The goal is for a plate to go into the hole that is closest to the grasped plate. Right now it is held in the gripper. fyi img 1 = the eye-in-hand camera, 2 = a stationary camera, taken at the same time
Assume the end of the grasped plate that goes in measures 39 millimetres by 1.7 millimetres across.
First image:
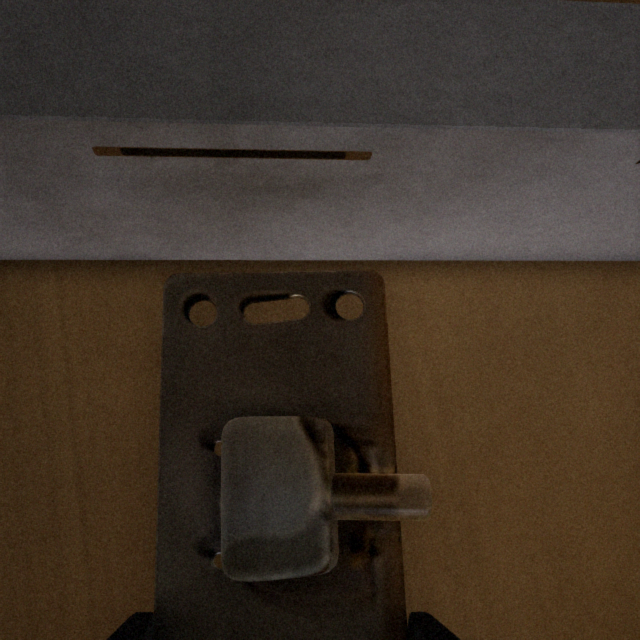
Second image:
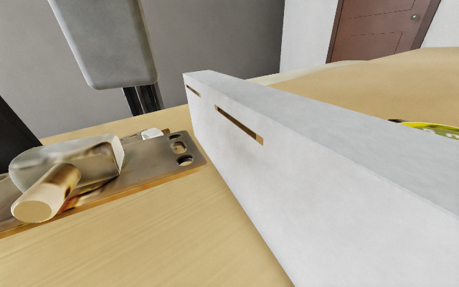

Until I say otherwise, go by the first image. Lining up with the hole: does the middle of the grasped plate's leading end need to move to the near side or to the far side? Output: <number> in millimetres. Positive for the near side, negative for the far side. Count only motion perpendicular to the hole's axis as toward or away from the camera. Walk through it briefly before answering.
The first image: leading end at (272, 270), hole at (235, 153)
The second image: leading end at (196, 143), hole at (233, 120)
Let g be the gap along the axis, d the offset away from the first image's camera, and s the offset to the right in the first image
s ≈ 6.4 mm
In the first image it looks 20.0 mm out along the axis: 0.88 g + 0.47 d - 0.01 s = 20.0
In the second image it looks 5.9 mm across the axis (down is positive): 0.91 d + 0.42 s = 5.9
Solving: g = 20.9 mm, d = 3.5 mm
Final answer: 3.5
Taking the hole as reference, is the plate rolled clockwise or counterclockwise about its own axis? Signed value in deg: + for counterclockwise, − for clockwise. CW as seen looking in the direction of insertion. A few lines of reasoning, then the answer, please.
Across its leading end, its midline runs from (165, 274) to (379, 266)
Matched to the hole, that would run from (164, 270) to (377, 270)
So it's rolled about 6° counterclockwise
Final answer: 6
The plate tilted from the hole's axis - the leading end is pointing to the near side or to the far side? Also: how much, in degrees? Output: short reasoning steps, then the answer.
If it were straight, the plate would be seen about 71° from end-on
It's seen about 71° from end-on
Its tail end leans 71 - 71 = 0°
Final answer: 0°
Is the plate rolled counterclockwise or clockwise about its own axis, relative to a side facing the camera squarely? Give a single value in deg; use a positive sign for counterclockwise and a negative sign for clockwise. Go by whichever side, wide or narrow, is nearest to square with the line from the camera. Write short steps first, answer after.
Across its leading end, its midline runs from (165, 274) to (379, 266)
Square to the camera, that would run from (164, 272) to (378, 268)
So it's rolled about 4° counterclockwise
Final answer: 4
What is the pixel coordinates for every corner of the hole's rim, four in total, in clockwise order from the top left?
(119, 147), (346, 152), (344, 159), (122, 155)
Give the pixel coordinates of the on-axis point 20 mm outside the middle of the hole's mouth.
(235, 259)
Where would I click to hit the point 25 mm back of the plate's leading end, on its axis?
(275, 411)
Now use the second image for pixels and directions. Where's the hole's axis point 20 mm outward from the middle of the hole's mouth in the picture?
(192, 130)
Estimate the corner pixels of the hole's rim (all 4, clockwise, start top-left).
(217, 106), (256, 134), (256, 140), (217, 110)
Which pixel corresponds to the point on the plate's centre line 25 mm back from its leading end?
(130, 162)
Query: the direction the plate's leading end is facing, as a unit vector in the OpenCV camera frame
[0.90, -0.27, 0.35]
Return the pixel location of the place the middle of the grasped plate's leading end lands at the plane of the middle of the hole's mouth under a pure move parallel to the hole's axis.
(239, 131)
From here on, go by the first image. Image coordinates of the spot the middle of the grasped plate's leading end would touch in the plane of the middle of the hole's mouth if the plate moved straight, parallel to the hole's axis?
(270, 163)
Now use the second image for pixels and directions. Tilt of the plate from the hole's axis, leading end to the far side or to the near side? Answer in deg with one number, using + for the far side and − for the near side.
0
